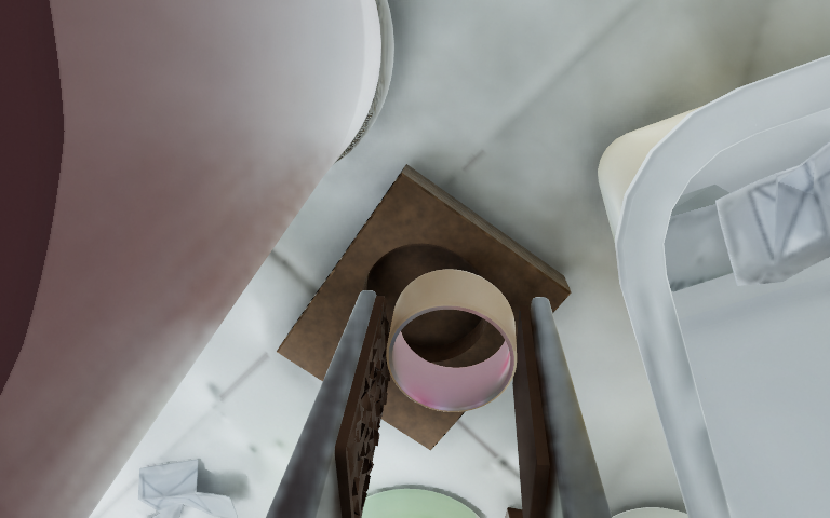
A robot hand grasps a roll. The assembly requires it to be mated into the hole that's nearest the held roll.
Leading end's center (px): [454, 322]
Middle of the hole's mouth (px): [425, 304]
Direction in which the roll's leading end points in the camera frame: [0.09, -0.44, 0.89]
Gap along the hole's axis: 14.1 mm
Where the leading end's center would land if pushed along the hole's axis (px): [455, 300]
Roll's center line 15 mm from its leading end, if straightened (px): [452, 350]
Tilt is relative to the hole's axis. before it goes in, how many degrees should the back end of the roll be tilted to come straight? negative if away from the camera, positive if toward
+6.8°
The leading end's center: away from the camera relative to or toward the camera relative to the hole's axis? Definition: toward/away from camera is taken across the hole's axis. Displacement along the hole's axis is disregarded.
Toward
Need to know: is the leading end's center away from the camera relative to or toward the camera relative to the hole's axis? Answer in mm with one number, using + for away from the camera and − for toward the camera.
-2.3
